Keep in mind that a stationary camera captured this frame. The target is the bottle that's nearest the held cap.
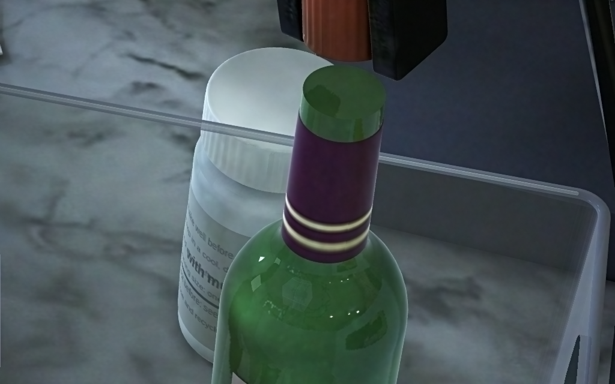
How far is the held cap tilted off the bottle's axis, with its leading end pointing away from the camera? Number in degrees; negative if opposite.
-6
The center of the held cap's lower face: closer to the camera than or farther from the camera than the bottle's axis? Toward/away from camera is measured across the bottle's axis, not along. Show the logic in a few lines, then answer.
Leading end at (352,35), bottle at (344,91)
Gap along the axis ≈ 19.5 mm
Pushed straight on, it lands at (343,97)
Its miss has a component of 5.5 px closer to the camera
Scale that way ≈ 2.65 px/mm
Offset = 5.5 / 2.65 = 2.1 mm
=> Closer
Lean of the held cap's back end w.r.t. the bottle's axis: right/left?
Left
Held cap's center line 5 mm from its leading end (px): (352,17)
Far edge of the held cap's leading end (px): (357,9)
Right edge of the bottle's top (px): (386,97)
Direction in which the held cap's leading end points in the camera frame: [0.02, 0.81, 0.59]
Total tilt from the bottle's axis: 10 degrees
